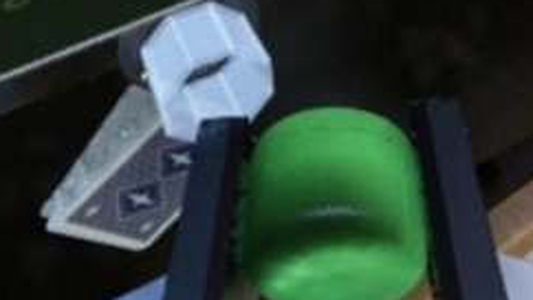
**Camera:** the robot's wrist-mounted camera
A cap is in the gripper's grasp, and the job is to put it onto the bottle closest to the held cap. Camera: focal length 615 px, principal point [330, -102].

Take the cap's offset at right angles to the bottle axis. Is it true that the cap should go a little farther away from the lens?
No
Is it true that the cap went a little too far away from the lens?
Yes
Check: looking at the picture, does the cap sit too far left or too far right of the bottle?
Too far right
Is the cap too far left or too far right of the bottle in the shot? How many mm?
Right, 11 mm
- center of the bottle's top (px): [219, 97]
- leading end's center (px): [333, 162]
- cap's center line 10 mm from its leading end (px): [334, 223]
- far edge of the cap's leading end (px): [350, 210]
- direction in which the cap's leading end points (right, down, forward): [-0.01, -0.51, 0.86]
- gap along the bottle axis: 17 mm
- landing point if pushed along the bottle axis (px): [290, 88]
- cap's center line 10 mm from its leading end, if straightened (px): [364, 216]
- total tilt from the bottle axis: 26.3°
